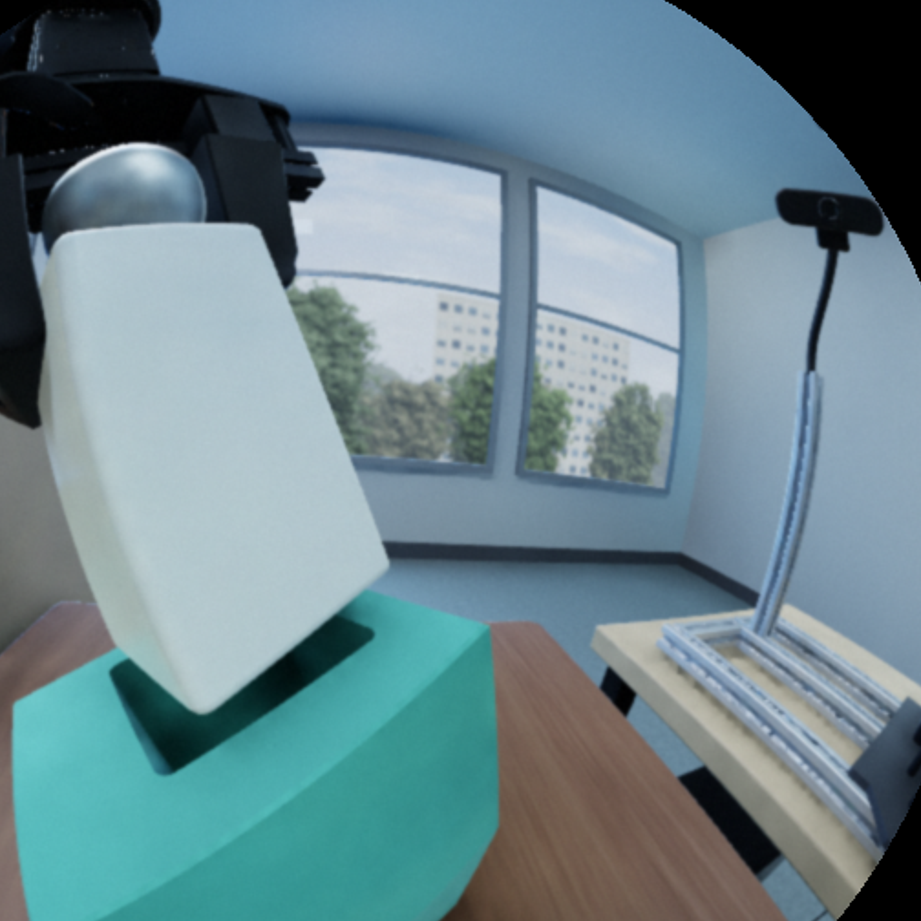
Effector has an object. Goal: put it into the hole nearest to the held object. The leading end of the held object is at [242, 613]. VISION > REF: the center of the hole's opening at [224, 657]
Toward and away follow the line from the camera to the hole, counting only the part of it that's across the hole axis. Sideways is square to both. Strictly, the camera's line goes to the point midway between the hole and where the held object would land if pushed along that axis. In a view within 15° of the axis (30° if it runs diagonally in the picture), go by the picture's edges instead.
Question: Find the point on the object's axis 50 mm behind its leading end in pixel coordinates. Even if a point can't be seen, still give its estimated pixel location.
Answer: [135, 301]
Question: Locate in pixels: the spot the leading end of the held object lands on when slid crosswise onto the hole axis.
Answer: [209, 625]
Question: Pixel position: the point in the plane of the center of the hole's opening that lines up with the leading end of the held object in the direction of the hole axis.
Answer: [255, 645]
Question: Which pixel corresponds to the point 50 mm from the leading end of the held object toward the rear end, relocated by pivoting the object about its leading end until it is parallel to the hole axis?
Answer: [147, 295]
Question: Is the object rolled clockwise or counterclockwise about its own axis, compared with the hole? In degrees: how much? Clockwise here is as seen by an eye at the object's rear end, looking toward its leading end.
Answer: counterclockwise, 8 deg
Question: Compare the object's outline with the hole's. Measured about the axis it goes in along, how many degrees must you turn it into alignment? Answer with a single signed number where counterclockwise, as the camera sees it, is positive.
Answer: -8 degrees
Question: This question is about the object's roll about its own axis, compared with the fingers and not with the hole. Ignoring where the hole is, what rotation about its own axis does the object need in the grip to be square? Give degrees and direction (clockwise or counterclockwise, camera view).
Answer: 9° clockwise
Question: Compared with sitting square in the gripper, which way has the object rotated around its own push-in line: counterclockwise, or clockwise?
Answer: It has rotated counterclockwise, by 9 degrees.
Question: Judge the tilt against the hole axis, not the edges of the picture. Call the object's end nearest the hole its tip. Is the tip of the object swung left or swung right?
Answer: It's swung right.
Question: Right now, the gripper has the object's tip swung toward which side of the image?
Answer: Right
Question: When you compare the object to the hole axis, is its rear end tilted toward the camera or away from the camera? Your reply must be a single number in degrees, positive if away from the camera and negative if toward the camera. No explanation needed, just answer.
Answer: 1
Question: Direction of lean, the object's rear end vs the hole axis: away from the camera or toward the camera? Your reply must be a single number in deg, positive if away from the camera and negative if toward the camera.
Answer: 1
